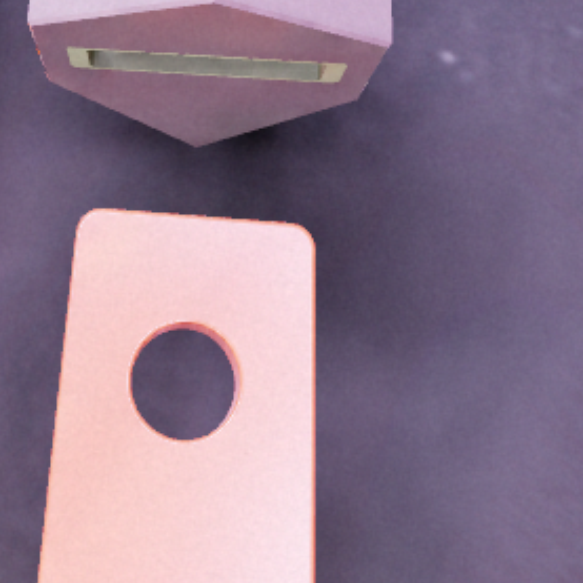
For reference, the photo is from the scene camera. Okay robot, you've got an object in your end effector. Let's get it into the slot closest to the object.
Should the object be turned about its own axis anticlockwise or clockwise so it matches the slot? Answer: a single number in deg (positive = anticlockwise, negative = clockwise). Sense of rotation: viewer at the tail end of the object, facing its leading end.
3

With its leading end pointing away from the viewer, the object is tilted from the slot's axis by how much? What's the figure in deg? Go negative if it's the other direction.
4

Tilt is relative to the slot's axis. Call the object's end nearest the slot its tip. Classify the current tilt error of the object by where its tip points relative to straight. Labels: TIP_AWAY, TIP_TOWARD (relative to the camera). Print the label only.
TIP_AWAY

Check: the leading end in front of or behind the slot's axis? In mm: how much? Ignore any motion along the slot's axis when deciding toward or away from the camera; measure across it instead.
in front, 4.1 mm

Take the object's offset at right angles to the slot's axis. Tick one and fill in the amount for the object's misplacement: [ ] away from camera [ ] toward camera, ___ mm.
Toward camera, 4.1 mm
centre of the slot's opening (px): (206, 65)
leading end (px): (195, 219)
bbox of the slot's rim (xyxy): [86, 49, 327, 80]
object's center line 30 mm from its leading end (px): (180, 490)
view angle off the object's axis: 78 degrees

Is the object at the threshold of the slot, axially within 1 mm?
no
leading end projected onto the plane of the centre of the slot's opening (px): (204, 56)
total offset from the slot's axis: 4.1 mm
